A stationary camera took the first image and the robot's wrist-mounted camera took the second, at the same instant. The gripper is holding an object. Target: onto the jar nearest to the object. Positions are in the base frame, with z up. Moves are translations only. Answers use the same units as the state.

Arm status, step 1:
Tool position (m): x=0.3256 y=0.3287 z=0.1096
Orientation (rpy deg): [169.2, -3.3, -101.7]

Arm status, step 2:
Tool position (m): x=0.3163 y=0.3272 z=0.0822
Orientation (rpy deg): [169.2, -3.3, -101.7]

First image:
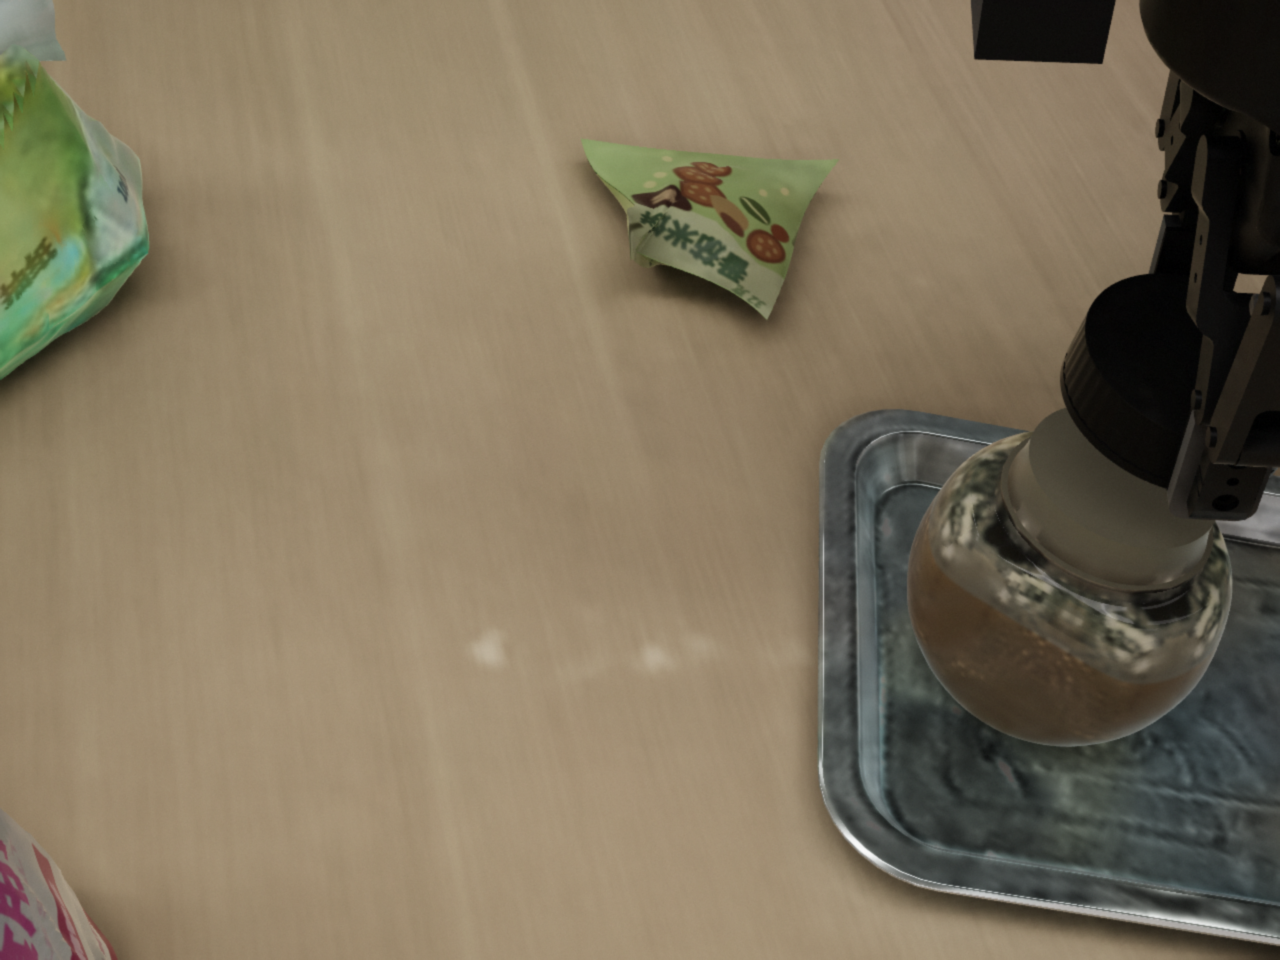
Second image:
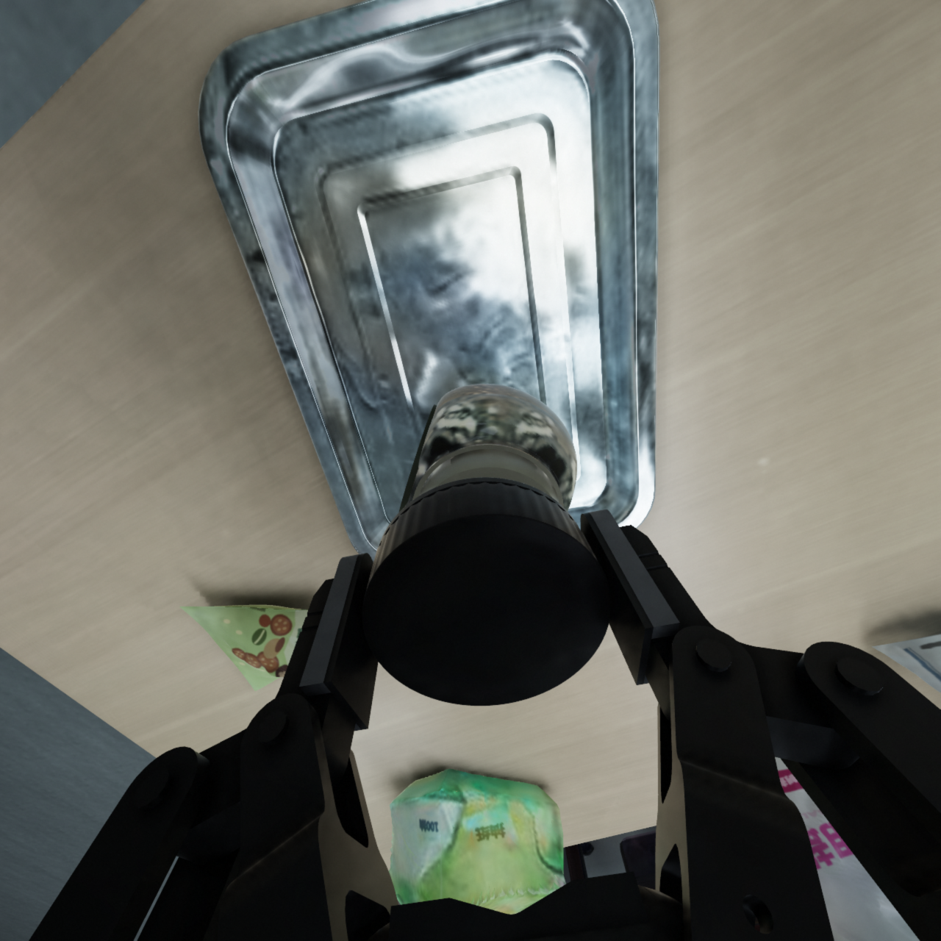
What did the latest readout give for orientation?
[169.2, -3.3, -101.7]
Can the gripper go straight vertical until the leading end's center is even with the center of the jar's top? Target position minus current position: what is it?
x=0.0000 y=0.0000 z=-0.0261
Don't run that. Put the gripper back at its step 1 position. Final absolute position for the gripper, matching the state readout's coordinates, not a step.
x=0.3256 y=0.3287 z=0.1096
